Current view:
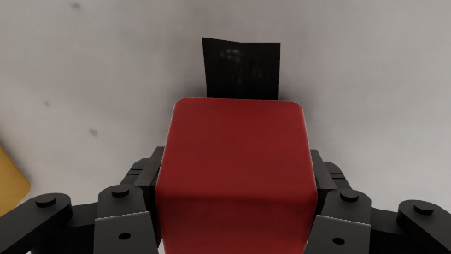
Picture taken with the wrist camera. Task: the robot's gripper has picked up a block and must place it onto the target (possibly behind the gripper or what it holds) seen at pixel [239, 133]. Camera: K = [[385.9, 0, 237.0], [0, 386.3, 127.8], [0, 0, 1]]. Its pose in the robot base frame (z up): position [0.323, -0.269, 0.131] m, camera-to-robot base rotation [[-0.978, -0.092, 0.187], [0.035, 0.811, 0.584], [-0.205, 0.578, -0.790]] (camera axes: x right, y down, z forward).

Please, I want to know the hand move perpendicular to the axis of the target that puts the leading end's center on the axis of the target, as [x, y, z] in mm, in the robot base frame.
[0.3, 0.6, 0.0]
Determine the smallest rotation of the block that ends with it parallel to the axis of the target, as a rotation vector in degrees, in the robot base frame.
[6, 11, 0]
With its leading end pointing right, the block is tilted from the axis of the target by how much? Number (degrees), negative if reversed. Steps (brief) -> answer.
Leading end at [237, 142]
30 mm back along its center line: [235, 199]
If it were straight, that would be at [219, 193]
The difference has a component of 17.1 px right
At about 2.8 px/mm, that's 17.1 / 2.8 = 6.1 mm
Its rear end leans asin(6.1 / 30) = 12° that way, so its leading end points left
Final answer: -12
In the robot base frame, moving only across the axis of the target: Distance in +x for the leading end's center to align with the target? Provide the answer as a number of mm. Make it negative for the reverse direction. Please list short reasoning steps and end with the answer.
Move right ≈ -0.1 mm, along [-0.96, 0.29, 0.00]
Move away from the camera ≈ 0.6 mm, along [0.29, 0.96, 0.00]
x: -0.1 × -0.96 + 0.6 × 0.29 = 0.3 mm
Final answer: 0.3
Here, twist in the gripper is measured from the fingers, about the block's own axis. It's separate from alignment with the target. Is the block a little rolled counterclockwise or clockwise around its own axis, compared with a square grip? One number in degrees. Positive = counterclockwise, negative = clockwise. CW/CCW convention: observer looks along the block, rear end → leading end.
-1
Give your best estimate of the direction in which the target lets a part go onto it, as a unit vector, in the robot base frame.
[0.00, 0.00, -1.00]
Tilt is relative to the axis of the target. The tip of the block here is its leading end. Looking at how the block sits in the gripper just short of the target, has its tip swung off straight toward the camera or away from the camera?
Its tip has swung 2° toward the camera.
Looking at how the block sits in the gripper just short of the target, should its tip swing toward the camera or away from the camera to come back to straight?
Its tip should swing 2° away from the camera.
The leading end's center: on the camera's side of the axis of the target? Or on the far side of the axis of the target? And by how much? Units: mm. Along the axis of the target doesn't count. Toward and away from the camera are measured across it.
0.6 mm to the camera's side
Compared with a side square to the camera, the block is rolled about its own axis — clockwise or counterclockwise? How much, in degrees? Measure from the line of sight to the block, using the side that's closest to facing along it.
1° clockwise
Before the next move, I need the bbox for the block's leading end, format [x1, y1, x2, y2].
[175, 94, 301, 181]
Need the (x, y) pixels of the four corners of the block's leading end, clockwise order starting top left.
[175, 94], [301, 99], [287, 181], [183, 177]
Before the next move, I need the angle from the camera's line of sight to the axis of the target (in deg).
38
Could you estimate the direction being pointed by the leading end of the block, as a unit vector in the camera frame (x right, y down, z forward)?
[0.02, -0.66, 0.75]
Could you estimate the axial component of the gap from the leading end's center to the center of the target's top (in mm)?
6.7
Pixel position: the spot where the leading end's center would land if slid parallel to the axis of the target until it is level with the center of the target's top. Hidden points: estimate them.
[240, 132]
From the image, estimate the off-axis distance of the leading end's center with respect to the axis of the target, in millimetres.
0.6
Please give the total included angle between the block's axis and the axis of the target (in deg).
12
